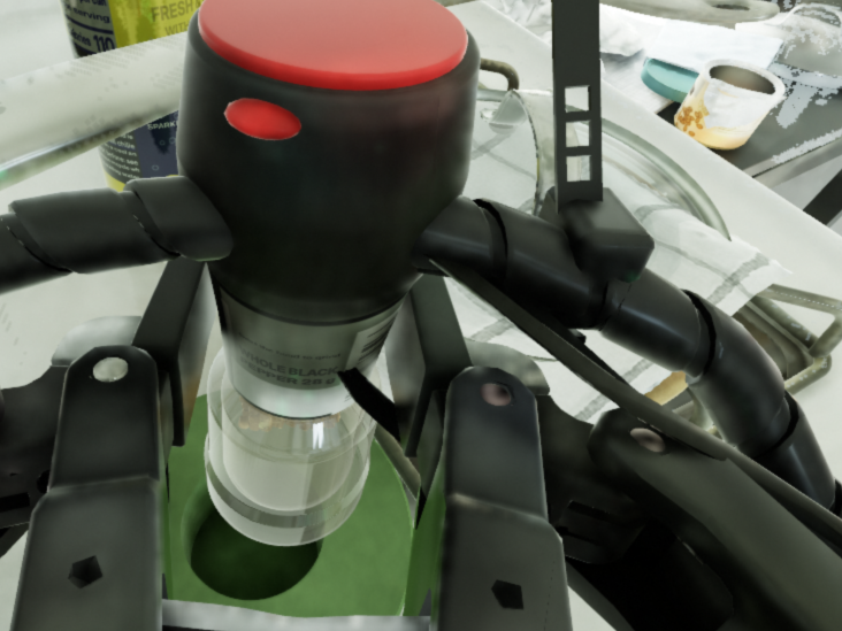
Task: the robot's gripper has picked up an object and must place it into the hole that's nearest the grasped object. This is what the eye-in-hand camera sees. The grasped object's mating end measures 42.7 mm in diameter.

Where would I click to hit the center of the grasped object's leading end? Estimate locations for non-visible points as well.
(285, 471)
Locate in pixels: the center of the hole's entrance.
(253, 522)
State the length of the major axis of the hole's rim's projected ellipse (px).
147 px
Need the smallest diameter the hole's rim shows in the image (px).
141 px
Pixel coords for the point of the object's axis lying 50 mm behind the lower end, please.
(298, 358)
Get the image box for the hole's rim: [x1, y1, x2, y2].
[180, 456, 324, 600]
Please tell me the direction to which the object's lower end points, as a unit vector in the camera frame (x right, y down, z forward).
[-0.07, 0.68, 0.73]
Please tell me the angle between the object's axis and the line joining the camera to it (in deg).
28 degrees
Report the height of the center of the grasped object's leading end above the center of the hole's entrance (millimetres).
28.4 mm
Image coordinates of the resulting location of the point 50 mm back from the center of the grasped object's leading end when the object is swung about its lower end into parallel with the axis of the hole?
(292, 371)
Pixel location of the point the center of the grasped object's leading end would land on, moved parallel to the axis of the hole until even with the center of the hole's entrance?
(282, 510)
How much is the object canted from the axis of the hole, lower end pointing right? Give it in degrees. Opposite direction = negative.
-1
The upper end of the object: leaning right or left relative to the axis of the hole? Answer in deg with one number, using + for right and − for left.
1
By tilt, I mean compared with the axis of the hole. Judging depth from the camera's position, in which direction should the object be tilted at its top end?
Toward the camera's position
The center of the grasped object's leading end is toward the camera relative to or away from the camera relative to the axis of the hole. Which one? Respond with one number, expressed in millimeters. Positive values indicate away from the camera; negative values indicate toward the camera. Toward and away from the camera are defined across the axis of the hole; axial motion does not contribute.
3.9
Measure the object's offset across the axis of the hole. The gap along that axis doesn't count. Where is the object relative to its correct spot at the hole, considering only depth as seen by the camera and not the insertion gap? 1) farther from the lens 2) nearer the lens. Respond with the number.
1
